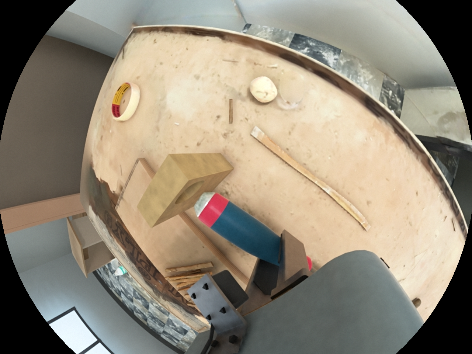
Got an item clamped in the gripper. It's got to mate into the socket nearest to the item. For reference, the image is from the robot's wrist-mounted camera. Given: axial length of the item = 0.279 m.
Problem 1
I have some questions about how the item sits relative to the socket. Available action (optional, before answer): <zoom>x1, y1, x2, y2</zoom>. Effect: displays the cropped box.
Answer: <zoom>130, 150, 300, 320</zoom>
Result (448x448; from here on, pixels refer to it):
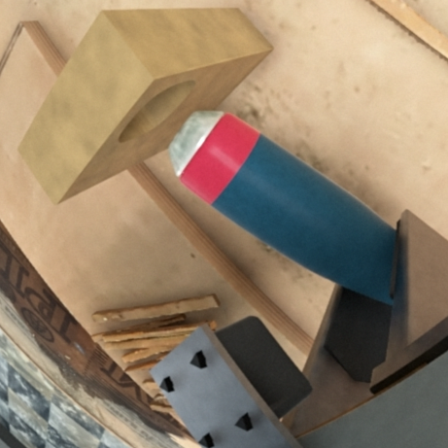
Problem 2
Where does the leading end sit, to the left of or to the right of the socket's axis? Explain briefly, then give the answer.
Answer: Leading end at [180, 129], socket at [157, 111]
Gap along the axis ≈ 10.7 mm
Pushed straight in, it lands at [162, 107]
Its miss has a component of 6.8 px to the right
Scale that way ≈ 2.63 px/mm
Offset = 6.8 / 2.63 = 2.6 mm
Final answer: right
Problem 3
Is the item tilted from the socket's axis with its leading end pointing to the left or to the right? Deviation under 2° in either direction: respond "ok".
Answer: left
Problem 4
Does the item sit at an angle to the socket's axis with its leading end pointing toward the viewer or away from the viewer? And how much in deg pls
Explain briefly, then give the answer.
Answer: If it were straight, the item would be seen about 80° from end-on
It's seen about 86° from end-on
Its tail end leans 86 - 80 = 6° away from the viewer, so its leading end points toward the viewer
Final answer: toward, 6°
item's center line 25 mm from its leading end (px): [234, 168]
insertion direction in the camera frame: [-0.66, -0.74, 0.14]
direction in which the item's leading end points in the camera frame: [-0.81, -0.59, -0.03]
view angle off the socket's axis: 76°
